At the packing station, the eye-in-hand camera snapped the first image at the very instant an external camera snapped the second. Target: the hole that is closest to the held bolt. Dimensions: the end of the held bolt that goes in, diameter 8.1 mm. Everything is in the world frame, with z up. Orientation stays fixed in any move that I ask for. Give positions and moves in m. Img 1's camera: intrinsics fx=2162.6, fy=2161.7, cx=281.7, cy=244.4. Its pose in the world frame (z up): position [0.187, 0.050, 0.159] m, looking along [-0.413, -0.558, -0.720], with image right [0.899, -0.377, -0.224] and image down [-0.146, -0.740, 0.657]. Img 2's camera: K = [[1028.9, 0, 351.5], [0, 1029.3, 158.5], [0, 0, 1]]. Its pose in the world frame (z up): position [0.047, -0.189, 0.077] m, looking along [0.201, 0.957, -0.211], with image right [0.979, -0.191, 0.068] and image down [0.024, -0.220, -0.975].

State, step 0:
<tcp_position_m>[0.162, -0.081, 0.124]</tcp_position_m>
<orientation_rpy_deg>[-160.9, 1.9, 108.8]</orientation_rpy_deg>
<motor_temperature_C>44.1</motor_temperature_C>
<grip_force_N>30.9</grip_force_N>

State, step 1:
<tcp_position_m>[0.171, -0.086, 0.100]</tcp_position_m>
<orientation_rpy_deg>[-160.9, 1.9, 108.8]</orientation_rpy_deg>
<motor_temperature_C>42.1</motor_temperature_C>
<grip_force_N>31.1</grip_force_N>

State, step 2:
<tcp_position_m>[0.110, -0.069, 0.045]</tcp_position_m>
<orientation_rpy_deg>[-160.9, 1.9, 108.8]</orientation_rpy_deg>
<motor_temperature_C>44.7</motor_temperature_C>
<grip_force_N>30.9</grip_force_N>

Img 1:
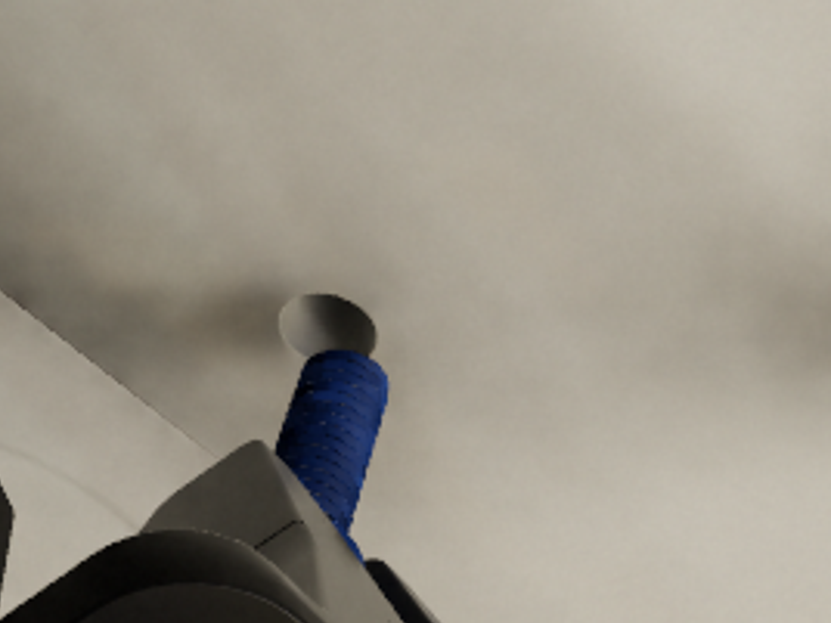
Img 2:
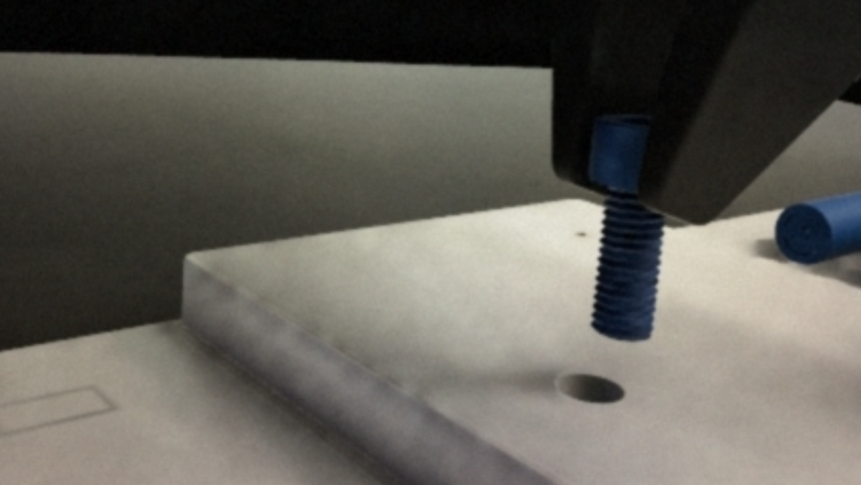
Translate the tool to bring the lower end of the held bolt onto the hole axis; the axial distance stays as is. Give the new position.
[0.106, -0.070, 0.045]
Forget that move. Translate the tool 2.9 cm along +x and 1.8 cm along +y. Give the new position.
[0.139, -0.051, 0.045]
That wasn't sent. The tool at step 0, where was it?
[0.162, -0.081, 0.124]
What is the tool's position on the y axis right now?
-0.069 m
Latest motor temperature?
44.7 C
